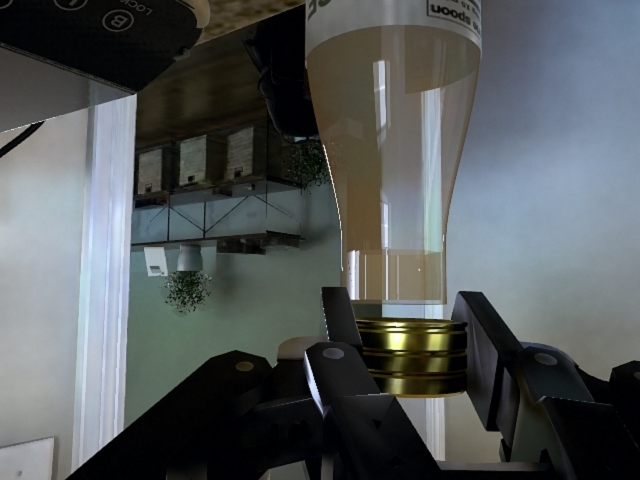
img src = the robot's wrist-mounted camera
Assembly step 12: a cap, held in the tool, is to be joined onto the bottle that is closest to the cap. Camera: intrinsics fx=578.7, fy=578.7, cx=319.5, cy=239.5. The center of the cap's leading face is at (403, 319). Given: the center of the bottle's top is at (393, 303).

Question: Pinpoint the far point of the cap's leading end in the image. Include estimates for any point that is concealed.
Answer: (403, 317)

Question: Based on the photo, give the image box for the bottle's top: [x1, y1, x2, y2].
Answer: [340, 303, 446, 304]

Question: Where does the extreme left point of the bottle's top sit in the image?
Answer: (340, 303)

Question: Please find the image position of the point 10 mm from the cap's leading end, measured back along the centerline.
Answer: (403, 356)

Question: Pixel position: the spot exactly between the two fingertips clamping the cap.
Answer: (398, 320)

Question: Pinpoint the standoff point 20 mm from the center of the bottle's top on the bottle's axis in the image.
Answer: (393, 370)

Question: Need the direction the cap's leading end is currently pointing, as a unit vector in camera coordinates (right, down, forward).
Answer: [0.02, -1.00, 0.10]

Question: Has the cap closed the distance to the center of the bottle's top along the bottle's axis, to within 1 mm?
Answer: No

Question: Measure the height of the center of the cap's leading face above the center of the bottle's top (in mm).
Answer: 4

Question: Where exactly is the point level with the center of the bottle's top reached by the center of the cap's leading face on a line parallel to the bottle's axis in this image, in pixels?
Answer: (403, 304)

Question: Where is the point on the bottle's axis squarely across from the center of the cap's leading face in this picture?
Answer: (393, 317)

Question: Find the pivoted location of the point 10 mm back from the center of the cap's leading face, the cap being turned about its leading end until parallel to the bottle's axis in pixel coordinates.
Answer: (404, 356)

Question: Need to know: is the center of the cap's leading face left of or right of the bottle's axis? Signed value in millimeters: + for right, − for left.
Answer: 3
